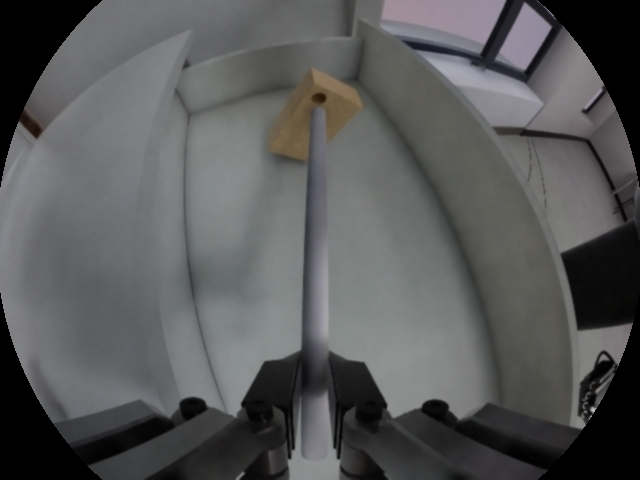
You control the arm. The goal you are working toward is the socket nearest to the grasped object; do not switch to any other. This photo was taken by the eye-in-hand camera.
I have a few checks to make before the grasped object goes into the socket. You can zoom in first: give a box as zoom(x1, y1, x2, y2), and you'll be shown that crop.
zoom(260, 60, 360, 160)
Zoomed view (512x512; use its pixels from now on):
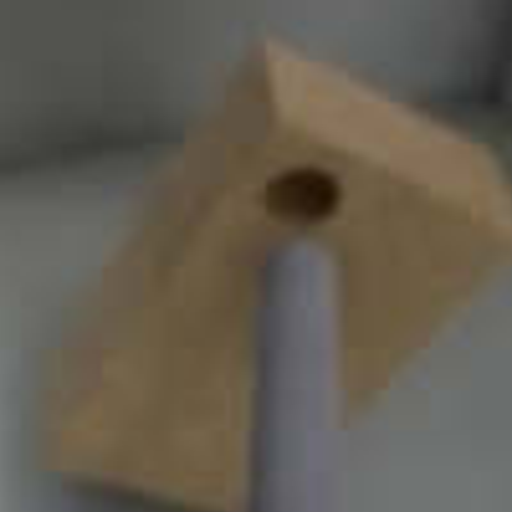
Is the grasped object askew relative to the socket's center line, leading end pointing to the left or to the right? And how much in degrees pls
right, 6 degrees
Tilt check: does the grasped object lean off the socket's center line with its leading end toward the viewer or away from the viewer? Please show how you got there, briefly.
Leading end at (298, 263)
50 mm back along its center line: (294, 462)
If it were straight, that would be at (343, 497)
The difference has a component of 38.0 px toward the viewer
At about 4.95 px/mm, that's 38.0 / 4.95 = 7.7 mm
Its tail end leans asin(7.7 / 50) = 9° that way, so its leading end points away from the viewer
Final answer: away
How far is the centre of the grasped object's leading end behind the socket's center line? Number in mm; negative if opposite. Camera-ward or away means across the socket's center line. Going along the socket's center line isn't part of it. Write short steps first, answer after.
Leading end at (298, 263), socket at (302, 197)
Gap along the axis ≈ 11.2 mm
Pushed straight in, it lands at (289, 222)
Its miss has a component of 22.1 px away from the viewer
Scale that way ≈ 4.74 px/mm
Offset = 22.1 / 4.74 = 4.7 mm
Final answer: 4.7
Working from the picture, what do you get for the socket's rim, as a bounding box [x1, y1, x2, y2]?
[263, 167, 340, 227]
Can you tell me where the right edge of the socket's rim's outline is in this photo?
(341, 190)
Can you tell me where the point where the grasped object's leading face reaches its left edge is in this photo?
(263, 267)
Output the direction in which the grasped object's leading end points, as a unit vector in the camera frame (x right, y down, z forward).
[0.00, -0.90, 0.44]
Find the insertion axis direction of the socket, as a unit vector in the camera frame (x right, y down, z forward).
[-0.12, -0.94, 0.32]
